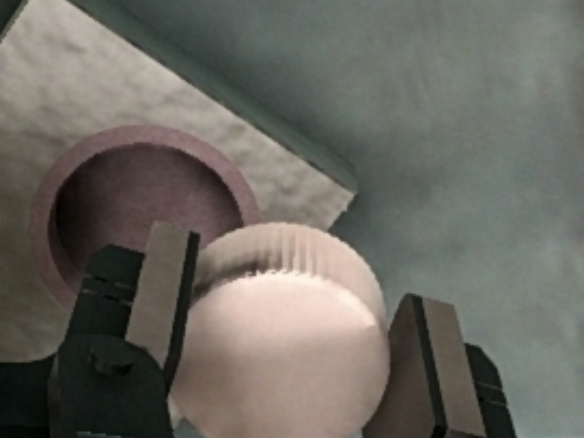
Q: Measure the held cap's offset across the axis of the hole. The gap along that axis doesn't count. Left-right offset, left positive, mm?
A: -23.2 mm

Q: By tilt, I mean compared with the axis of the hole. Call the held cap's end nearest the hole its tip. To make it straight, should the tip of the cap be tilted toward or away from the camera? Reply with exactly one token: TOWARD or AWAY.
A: AWAY

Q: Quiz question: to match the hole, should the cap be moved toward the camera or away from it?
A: Away from it

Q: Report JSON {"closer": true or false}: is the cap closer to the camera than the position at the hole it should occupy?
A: {"closer": true}
